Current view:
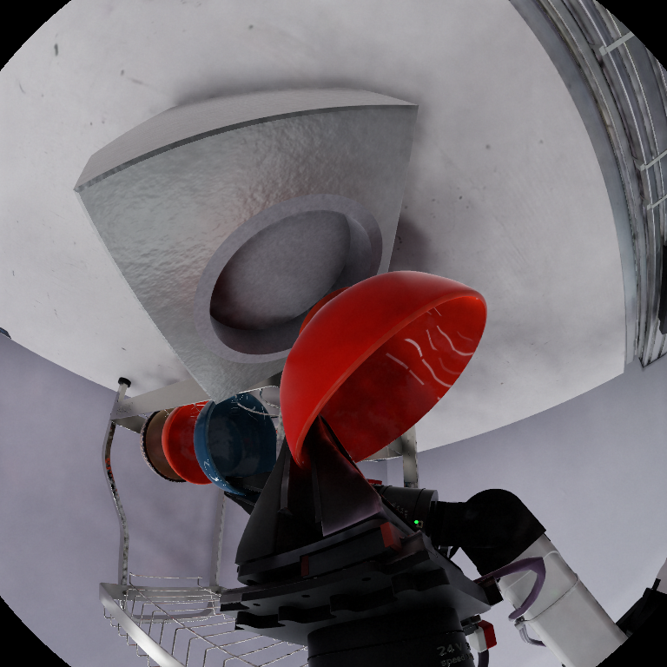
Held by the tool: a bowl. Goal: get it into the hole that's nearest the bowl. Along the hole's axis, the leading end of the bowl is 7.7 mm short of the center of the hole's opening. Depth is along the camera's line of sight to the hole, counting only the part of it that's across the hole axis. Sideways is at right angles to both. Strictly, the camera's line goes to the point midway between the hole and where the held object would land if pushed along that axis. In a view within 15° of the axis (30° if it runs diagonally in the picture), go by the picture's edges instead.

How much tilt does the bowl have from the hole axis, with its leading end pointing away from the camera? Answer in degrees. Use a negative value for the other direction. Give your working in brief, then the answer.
If it were straight, the bowl would be seen about 61° from end-on
It's seen about 53° from end-on
Its tail end leans 61 - 53 = 8° toward the camera, so its leading end points away from the camera
Answer: 8

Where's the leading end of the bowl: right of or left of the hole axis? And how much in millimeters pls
right, 6.0 mm

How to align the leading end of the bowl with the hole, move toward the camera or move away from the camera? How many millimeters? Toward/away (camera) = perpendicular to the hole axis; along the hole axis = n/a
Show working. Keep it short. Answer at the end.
Leading end at [337, 324], hole at [298, 293]
Gap along the axis ≈ 7.7 mm
Pushed straight in, it lands at [329, 314]
Its miss has a component of 36.2 px away from the camera
Scale that way ≈ 1.09 px/mm
Offset = 36.2 / 1.09 = 33.2 mm
Answer: toward, 33.2 mm

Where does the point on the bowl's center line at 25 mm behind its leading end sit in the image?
[364, 352]

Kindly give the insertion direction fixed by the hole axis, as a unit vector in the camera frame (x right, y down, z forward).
[-0.53, -0.70, 0.47]

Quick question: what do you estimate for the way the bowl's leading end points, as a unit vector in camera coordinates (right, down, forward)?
[-0.54, -0.60, 0.59]

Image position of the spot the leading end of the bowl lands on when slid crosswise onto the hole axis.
[306, 303]

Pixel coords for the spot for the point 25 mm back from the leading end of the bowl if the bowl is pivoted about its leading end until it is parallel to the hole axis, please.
[363, 357]
